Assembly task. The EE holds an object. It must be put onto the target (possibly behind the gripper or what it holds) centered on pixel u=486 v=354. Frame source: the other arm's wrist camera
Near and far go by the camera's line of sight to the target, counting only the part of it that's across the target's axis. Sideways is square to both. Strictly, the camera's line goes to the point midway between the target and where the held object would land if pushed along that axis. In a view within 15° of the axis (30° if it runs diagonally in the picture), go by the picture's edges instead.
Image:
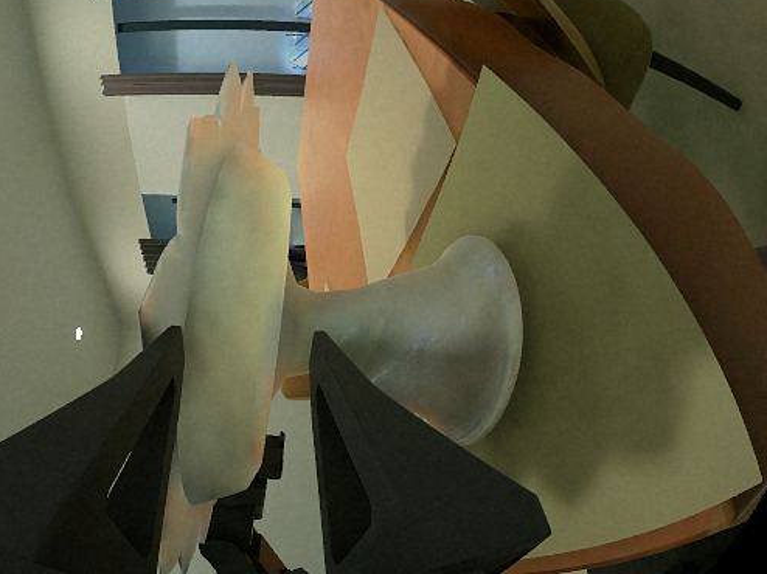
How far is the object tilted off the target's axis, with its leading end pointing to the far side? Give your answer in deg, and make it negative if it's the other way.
-3
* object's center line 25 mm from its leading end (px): (431, 340)
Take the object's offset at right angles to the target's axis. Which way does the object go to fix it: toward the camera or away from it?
Toward the camera, 7.0 mm.
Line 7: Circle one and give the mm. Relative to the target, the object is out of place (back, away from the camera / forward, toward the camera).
Back, away from the camera, 7.0 mm
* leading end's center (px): (464, 340)
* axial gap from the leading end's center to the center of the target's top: 12.4 mm
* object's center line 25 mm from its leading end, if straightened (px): (432, 344)
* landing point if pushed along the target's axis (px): (479, 339)
